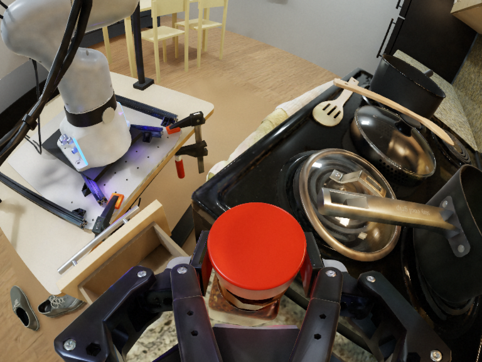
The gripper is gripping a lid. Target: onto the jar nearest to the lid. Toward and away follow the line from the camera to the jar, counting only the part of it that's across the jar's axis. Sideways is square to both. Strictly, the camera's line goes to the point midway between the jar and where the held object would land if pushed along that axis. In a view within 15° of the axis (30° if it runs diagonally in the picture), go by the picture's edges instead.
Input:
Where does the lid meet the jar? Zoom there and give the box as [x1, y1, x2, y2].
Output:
[170, 170, 320, 320]
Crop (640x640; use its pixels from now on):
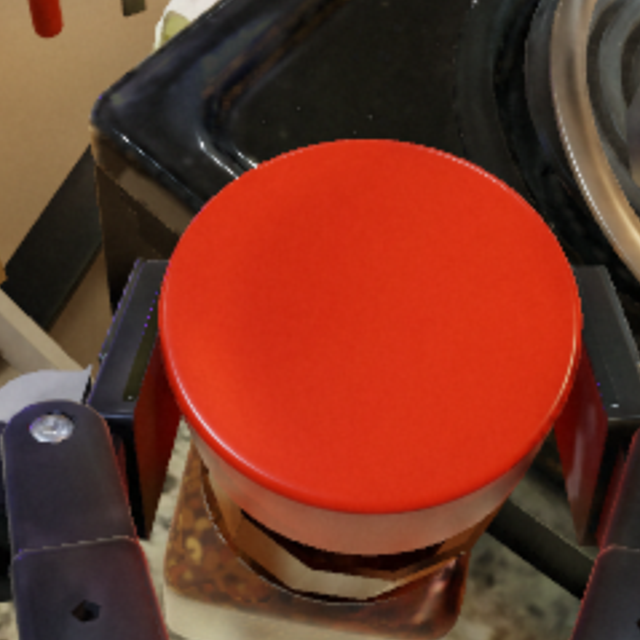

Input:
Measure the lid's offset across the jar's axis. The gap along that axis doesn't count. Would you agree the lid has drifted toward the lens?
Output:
No

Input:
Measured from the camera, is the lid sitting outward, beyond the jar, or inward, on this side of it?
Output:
Outward

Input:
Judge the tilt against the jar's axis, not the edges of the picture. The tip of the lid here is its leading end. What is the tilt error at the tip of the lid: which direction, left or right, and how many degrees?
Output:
Right, 8.4°
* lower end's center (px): (366, 384)
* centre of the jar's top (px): (372, 428)
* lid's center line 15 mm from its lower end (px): (368, 348)
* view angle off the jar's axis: 19.4°
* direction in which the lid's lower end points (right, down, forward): [0.04, 0.63, 0.77]
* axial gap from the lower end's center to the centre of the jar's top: 0.006 m
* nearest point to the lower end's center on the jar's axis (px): (380, 416)
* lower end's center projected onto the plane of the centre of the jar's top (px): (359, 397)
